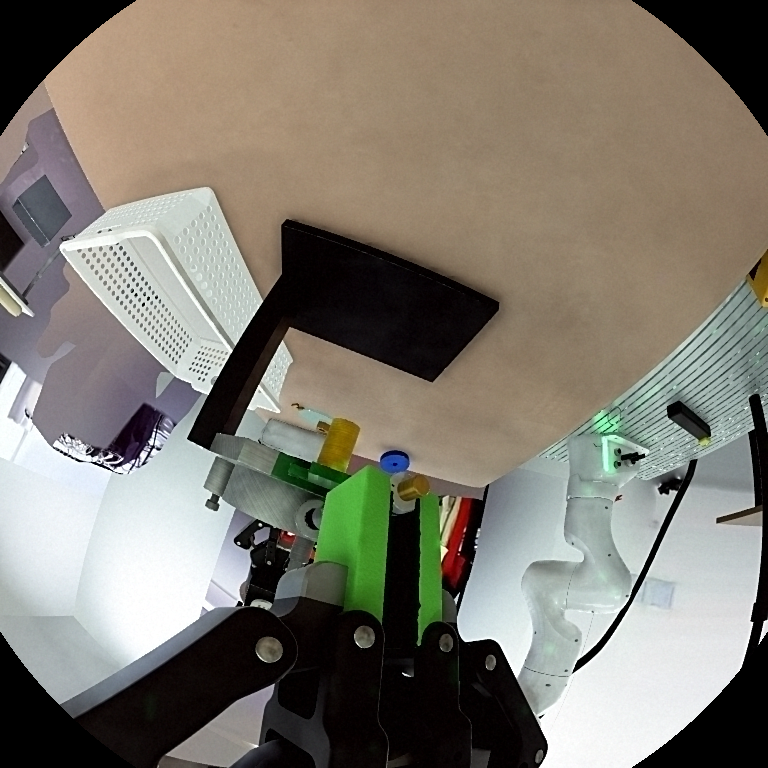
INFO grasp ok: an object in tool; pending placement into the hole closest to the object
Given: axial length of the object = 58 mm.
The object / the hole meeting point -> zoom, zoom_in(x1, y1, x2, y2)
zoom_in(280, 470, 380, 570)
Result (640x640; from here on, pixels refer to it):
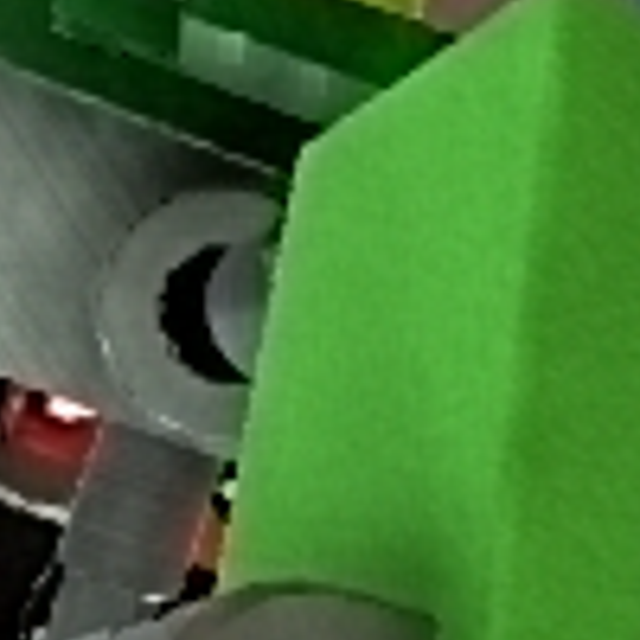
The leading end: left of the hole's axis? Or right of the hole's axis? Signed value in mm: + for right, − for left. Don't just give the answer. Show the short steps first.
Leading end at [274, 311], hole at [228, 313]
Gap along the axis ≈ 26.9 mm
Pushed straight in, it lands at [255, 309]
Its miss has a component of 27.5 px right
Scale that way ≈ 13.1 px/mm
Offset = 27.5 / 13.1 = 2.1 mm
Final answer: 2.1
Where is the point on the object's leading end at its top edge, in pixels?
[271, 235]
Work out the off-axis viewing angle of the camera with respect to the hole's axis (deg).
2°
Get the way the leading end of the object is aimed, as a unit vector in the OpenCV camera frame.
[-0.60, 0.47, 0.64]
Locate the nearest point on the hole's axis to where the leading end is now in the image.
[241, 317]
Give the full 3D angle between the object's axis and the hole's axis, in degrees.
26°
